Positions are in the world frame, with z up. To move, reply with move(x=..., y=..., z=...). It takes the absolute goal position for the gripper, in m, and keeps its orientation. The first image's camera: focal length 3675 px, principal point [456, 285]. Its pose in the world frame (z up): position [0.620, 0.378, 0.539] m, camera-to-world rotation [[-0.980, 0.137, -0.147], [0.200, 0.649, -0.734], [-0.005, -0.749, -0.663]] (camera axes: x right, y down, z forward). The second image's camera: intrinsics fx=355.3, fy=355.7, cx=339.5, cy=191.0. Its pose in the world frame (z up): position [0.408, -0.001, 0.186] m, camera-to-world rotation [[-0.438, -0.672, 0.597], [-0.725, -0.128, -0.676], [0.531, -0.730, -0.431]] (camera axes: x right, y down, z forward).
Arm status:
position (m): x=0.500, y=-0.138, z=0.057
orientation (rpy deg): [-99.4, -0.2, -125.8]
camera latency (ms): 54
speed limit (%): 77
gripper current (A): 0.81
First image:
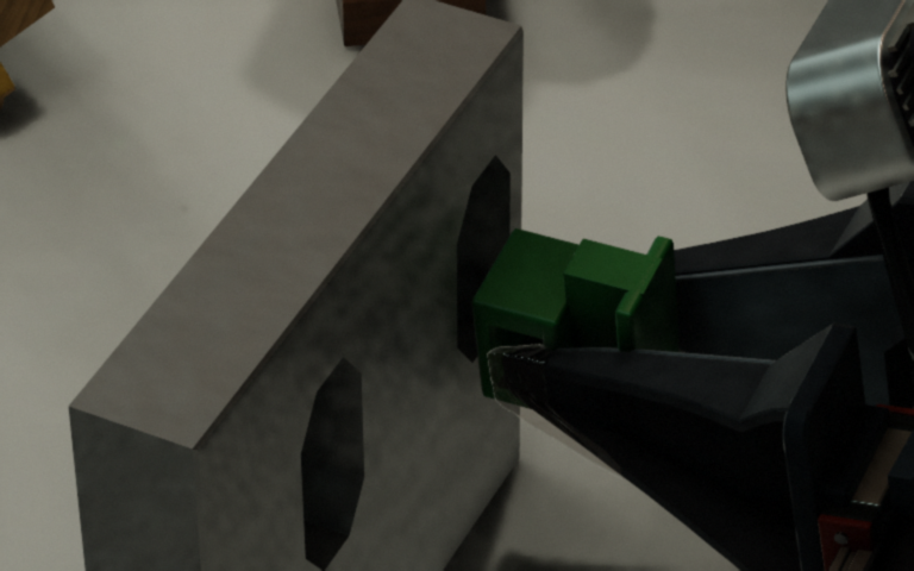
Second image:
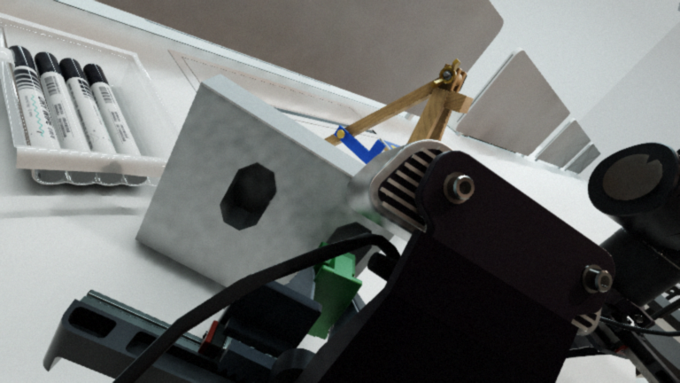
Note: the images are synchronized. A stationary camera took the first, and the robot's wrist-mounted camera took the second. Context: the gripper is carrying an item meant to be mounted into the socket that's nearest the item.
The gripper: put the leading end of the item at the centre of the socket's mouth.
move(x=0.502, y=-0.143, z=0.066)

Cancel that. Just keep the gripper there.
move(x=0.500, y=-0.138, z=0.057)
